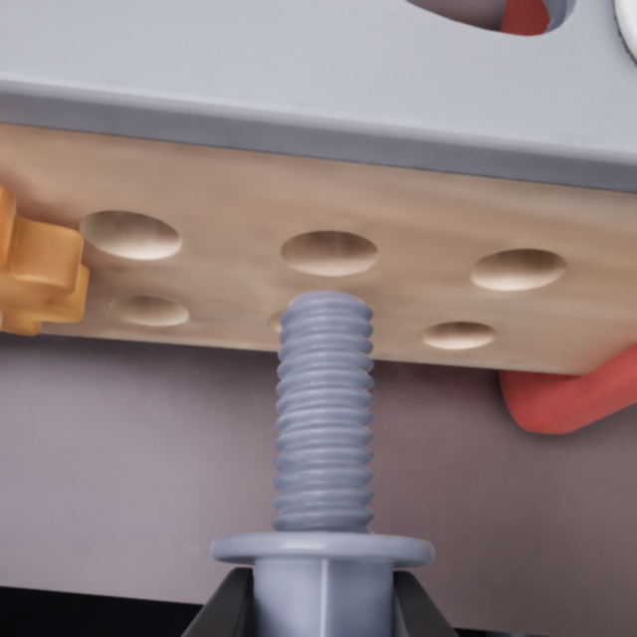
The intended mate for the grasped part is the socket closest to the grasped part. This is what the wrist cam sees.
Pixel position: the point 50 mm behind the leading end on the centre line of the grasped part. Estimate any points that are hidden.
[324, 625]
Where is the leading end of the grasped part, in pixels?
[329, 305]
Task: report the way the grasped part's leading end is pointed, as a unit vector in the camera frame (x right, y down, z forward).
[0.02, -0.92, 0.38]
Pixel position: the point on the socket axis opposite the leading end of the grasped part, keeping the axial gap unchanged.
[327, 309]
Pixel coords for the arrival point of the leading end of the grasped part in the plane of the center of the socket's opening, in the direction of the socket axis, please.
[331, 250]
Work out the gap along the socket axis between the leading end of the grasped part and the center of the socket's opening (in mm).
10.7 mm
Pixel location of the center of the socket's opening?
[329, 254]
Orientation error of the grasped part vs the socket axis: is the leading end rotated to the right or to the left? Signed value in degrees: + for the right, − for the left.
-1
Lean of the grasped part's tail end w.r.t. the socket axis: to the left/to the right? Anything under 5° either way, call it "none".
none
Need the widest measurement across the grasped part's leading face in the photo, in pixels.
84 px
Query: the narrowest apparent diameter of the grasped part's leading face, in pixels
34 px
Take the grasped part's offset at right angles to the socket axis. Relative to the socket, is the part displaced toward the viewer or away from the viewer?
Toward the viewer
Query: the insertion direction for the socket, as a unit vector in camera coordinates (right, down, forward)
[0.03, -0.92, 0.38]
